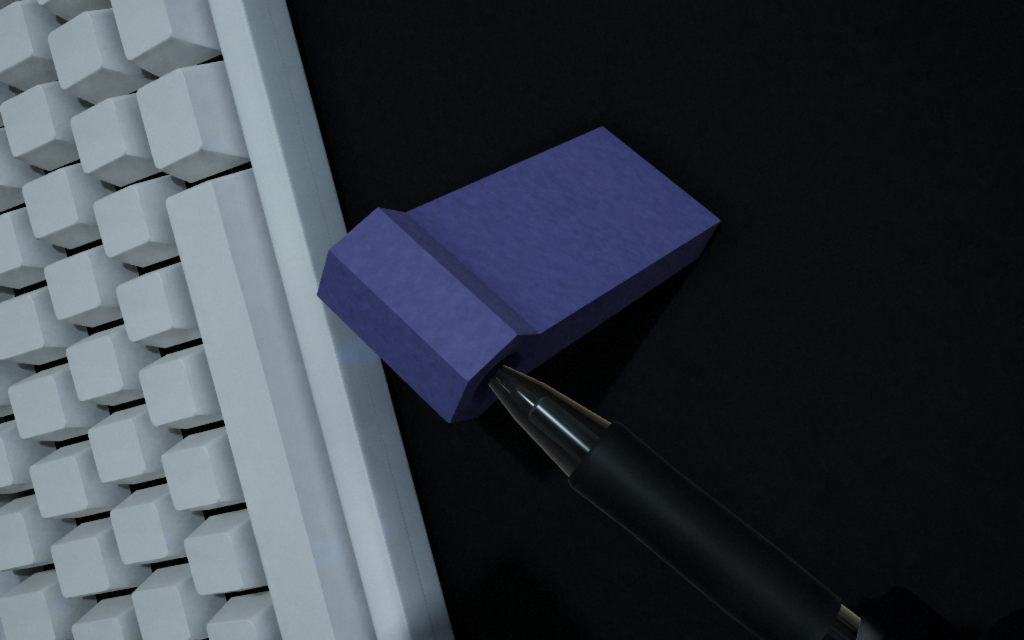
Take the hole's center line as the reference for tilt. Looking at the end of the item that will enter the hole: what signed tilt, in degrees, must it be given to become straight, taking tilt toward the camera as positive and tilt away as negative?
-9°
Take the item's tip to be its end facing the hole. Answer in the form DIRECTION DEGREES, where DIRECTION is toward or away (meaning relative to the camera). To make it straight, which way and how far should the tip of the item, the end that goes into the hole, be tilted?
away 9
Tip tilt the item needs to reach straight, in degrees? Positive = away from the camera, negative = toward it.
+9°
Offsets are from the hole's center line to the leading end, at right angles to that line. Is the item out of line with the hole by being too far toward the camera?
Yes
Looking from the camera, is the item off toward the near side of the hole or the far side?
Near side
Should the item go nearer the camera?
No
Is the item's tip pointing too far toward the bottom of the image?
Yes
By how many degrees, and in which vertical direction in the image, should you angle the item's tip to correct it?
5° up
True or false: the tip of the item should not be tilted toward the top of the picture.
False
